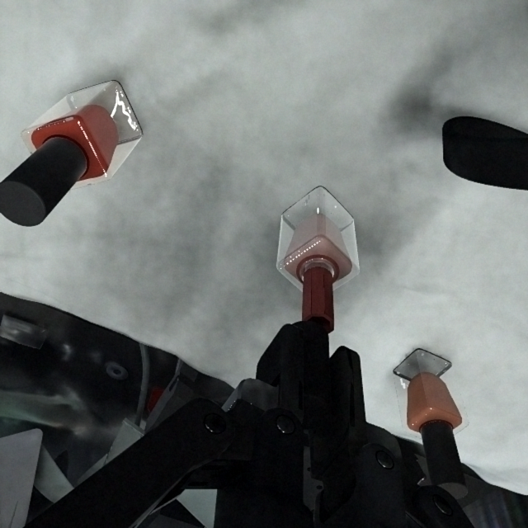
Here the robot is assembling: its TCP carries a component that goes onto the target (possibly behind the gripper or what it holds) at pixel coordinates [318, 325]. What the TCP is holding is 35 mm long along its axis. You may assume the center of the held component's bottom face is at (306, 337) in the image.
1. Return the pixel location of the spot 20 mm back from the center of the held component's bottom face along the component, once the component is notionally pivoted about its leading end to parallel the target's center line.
(305, 380)
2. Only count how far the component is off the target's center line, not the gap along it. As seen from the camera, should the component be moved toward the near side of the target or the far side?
near
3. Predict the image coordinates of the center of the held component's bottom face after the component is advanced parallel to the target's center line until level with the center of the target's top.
(306, 330)
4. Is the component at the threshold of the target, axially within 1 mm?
No
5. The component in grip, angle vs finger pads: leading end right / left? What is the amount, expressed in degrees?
1° right
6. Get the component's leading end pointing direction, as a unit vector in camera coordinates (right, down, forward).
[0.09, -0.55, 0.83]
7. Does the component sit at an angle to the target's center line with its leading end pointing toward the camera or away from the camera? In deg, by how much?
4° away
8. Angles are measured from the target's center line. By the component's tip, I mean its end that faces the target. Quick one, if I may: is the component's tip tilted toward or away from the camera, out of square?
Away
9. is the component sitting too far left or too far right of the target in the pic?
too far left
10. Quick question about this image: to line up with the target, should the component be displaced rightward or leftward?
It should be displaced rightward.
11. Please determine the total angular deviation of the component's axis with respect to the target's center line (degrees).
4
